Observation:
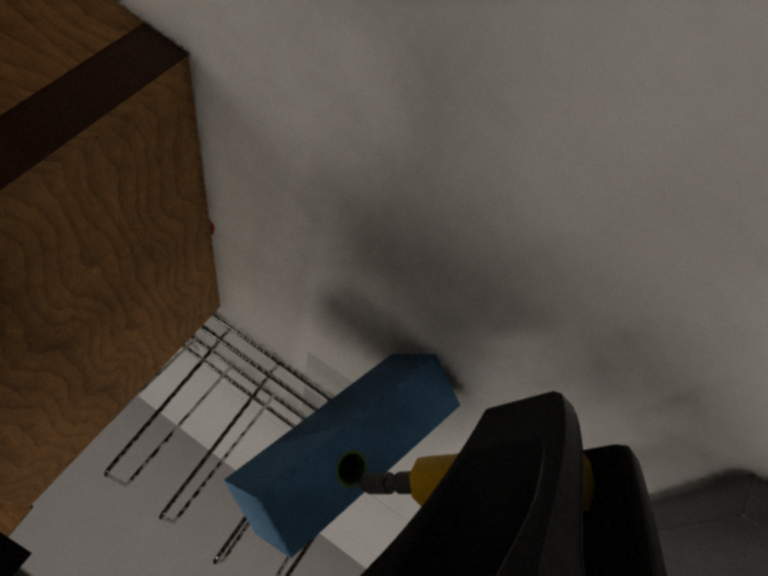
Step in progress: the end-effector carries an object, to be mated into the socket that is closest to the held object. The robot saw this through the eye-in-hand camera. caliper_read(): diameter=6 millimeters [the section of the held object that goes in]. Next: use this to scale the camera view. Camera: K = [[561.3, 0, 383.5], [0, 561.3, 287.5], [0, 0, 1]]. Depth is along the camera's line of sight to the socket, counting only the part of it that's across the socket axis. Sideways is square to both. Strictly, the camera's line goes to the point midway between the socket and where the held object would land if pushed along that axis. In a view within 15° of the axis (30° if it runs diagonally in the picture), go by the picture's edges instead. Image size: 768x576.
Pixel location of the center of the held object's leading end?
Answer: [360, 483]

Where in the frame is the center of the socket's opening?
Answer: [351, 468]

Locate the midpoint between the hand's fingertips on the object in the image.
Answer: [552, 439]

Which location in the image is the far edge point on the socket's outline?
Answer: [363, 472]

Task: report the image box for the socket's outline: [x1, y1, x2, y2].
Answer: [338, 453, 364, 484]

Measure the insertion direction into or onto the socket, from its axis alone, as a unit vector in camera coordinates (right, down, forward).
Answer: [-0.56, 0.10, 0.82]

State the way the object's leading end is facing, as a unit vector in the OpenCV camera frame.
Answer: [-0.63, 0.27, 0.73]

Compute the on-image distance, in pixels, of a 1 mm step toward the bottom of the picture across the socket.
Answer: 3.2

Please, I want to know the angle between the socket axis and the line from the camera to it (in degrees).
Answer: 33 deg

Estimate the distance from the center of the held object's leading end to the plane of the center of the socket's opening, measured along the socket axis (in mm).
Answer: 15.9 mm

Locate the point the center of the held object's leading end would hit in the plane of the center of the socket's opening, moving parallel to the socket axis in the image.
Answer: [334, 474]

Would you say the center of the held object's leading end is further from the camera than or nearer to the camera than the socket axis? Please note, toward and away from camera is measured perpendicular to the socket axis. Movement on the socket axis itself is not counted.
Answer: nearer

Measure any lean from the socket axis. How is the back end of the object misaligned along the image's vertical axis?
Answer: Tilted up

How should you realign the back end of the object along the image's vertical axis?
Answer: Tilt it down
